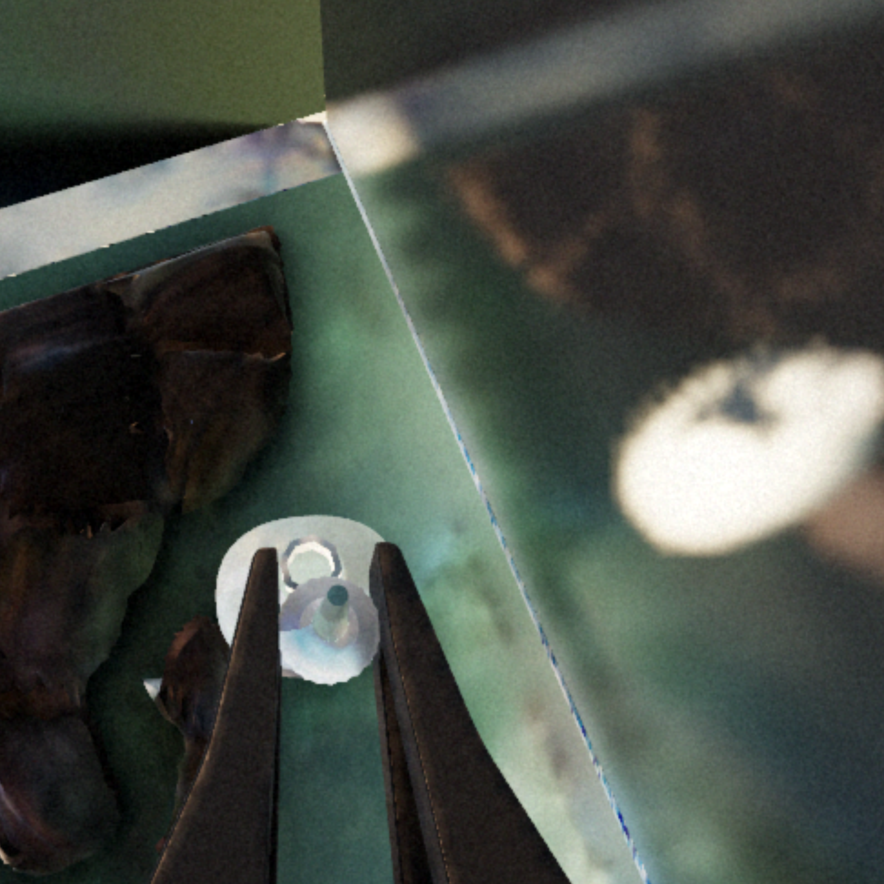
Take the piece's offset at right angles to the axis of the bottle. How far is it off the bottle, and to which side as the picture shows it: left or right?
2.6 mm to the right

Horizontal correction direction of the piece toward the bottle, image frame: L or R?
L

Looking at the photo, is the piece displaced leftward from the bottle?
No

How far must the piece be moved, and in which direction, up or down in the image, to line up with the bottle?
14.8 mm up

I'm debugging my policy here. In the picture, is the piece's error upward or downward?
Downward

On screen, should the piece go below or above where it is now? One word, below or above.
above
